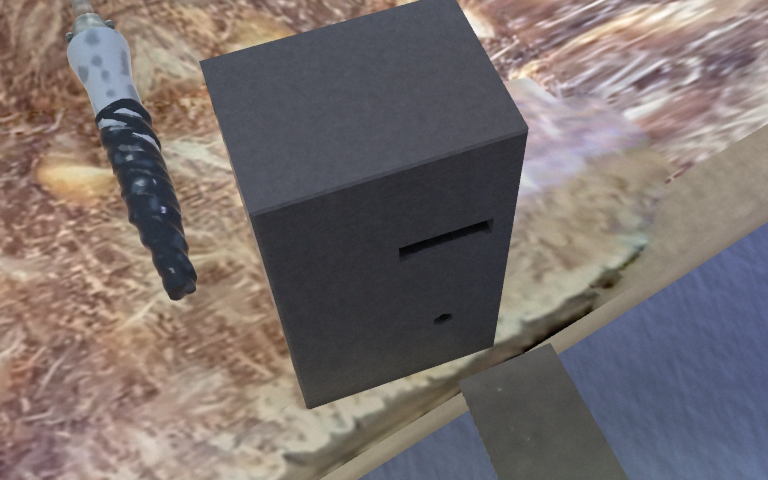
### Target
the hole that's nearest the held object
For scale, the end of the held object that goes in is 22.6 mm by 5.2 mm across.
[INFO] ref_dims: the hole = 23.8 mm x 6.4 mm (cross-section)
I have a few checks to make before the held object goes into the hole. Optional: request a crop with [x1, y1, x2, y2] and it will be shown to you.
[230, 80, 630, 480]
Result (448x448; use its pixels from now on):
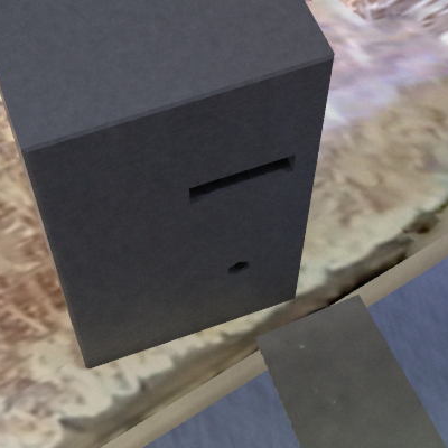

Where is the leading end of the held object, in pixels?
(308, 321)

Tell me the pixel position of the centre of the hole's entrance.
(242, 179)

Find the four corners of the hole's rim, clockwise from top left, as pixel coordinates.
(189, 188), (295, 154), (293, 170), (189, 204)

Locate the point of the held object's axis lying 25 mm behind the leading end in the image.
(365, 436)

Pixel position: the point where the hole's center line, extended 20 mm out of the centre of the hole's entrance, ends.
(279, 258)

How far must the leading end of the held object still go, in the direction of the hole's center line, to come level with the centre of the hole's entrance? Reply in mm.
35 mm

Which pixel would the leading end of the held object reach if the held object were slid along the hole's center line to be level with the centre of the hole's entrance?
(242, 179)

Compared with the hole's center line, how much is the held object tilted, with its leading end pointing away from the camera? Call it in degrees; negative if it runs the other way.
6

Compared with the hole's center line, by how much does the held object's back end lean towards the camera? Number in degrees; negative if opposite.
6

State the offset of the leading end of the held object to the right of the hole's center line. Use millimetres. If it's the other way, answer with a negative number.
0

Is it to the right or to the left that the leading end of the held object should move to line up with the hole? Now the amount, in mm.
0 mm

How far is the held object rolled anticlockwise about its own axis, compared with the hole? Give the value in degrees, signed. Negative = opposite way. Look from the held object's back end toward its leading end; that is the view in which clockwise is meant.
8

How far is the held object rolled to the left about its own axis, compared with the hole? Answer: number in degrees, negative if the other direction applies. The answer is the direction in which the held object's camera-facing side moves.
8

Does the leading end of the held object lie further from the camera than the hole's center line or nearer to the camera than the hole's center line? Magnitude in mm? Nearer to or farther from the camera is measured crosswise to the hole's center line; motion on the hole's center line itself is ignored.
0 mm
